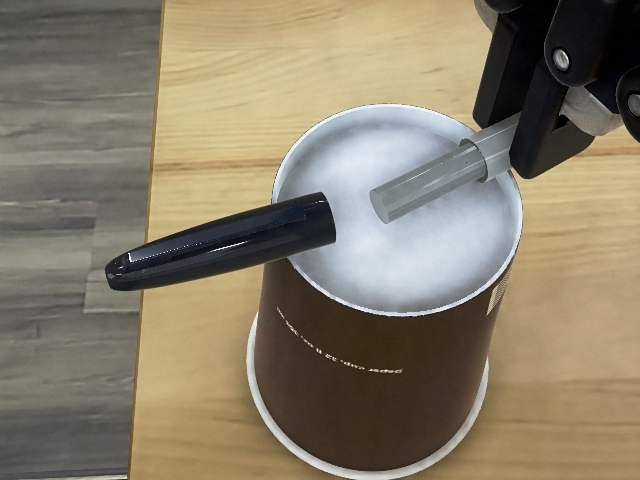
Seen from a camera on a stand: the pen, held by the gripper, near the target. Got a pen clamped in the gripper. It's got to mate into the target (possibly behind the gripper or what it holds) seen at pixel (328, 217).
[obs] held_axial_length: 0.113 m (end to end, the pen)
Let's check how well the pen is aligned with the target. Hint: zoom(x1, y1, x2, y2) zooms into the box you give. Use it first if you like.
zoom(280, 90, 540, 350)
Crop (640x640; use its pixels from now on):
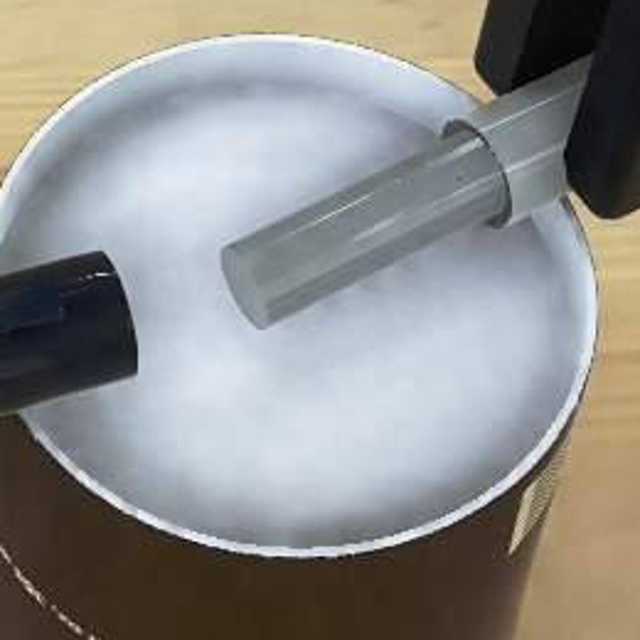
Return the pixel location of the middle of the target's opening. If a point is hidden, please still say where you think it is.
(118, 313)
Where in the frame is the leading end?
(243, 288)
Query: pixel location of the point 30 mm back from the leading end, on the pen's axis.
(504, 160)
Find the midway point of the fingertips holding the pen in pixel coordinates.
(614, 107)
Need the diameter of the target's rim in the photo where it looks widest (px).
111 px
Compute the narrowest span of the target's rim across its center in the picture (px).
20 px
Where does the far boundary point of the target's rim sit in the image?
(109, 315)
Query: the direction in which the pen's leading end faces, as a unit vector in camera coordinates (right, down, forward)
[-0.88, 0.43, -0.20]
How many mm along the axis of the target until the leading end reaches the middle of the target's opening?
13 mm
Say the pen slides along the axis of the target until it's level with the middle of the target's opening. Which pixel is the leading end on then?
(116, 323)
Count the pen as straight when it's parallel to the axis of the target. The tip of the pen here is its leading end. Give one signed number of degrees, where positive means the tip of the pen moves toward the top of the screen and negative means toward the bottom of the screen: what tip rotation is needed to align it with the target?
10
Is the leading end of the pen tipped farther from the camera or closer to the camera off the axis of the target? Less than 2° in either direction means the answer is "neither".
closer
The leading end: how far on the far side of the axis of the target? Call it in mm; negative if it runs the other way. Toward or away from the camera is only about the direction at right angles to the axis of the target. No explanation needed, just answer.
+3
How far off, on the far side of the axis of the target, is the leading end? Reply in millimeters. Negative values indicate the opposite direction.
+3
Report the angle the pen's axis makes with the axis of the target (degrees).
11°
